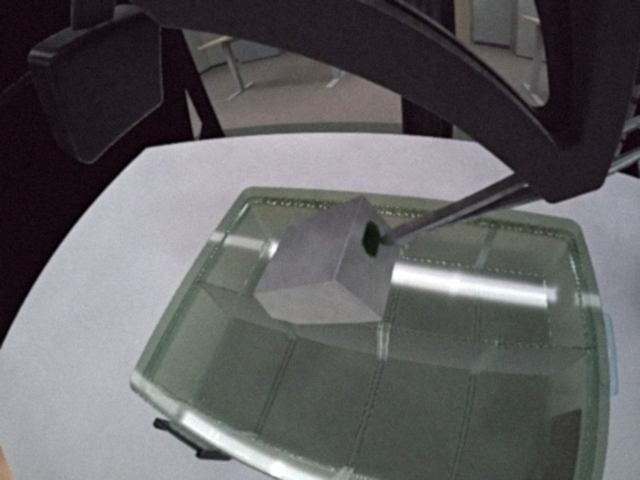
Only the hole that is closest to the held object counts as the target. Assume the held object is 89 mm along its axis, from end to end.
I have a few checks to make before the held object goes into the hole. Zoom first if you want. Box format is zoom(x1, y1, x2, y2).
zoom(330, 190, 470, 330)
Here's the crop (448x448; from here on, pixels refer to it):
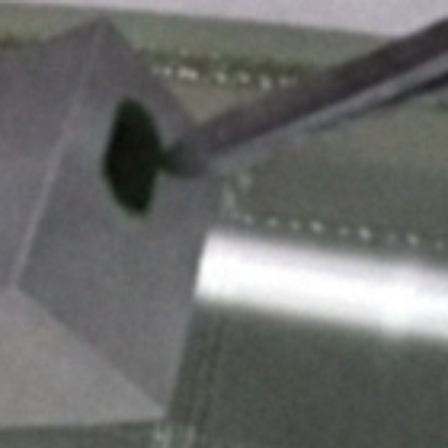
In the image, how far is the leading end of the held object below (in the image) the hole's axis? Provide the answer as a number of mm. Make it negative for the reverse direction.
1.5
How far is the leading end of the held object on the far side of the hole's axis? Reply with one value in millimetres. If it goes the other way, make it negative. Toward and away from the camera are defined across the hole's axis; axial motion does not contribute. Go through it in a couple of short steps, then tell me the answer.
Leading end at (161, 164), hole at (133, 156)
Gap along the axis ≈ 1.3 mm
Pushed straight in, it lands at (150, 167)
Its miss has a component of 13.0 px to the far side
Scale that way ≈ 5.9 px/mm
Offset = 13.0 / 5.9 = 2.2 mm
Final answer: 2.2
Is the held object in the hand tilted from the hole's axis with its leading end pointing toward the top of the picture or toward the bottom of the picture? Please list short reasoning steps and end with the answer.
Leading end at (161, 164)
20 mm back along its center line: (349, 94)
If it were straight, that would be at (358, 107)
The difference has a component of 15.5 px toward the top of the picture
At about 12.45 px/mm, that's 15.5 / 12.45 = 1.2 mm
Its rear end leans asin(1.2 / 20) = 3° that way, so its leading end points toward the bottom of the picture
Final answer: Down
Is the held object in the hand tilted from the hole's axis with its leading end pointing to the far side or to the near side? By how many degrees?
Far side, 3 deg
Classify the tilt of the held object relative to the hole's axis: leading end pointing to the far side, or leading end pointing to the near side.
Far side
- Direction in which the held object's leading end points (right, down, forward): [-0.63, 0.28, 0.73]
